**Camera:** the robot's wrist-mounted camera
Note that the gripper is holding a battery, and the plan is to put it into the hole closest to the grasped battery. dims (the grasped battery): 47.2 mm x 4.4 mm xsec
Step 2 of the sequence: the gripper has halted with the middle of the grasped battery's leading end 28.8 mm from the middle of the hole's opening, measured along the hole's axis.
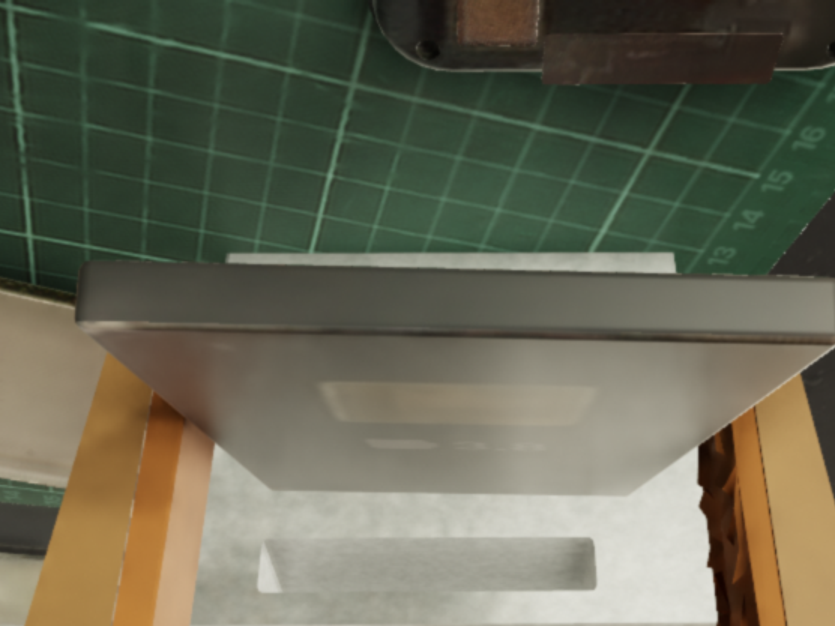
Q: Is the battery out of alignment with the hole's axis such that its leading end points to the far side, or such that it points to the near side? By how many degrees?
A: far side, 20.9°

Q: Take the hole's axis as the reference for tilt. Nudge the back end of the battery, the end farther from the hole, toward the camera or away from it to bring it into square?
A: Away from it

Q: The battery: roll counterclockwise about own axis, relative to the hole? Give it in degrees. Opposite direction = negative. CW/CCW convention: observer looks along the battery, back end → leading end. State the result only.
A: -0.9

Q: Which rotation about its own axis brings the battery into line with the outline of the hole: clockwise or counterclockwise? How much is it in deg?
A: counterclockwise, 0.9°

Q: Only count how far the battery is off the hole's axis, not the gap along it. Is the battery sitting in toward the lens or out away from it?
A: in

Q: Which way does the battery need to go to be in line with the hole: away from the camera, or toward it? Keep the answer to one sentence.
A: It needs to go away from the camera.

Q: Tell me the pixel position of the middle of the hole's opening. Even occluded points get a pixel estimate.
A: (428, 564)

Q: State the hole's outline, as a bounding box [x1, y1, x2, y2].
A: [256, 536, 597, 592]

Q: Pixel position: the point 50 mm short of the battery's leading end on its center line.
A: (455, 394)

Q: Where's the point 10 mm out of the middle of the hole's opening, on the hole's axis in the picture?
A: (426, 535)

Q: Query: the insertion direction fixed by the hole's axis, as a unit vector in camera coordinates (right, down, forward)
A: [-0.01, 0.52, 0.85]

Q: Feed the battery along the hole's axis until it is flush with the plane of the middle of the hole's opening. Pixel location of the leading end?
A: (452, 568)

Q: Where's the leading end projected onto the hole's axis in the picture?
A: (421, 472)
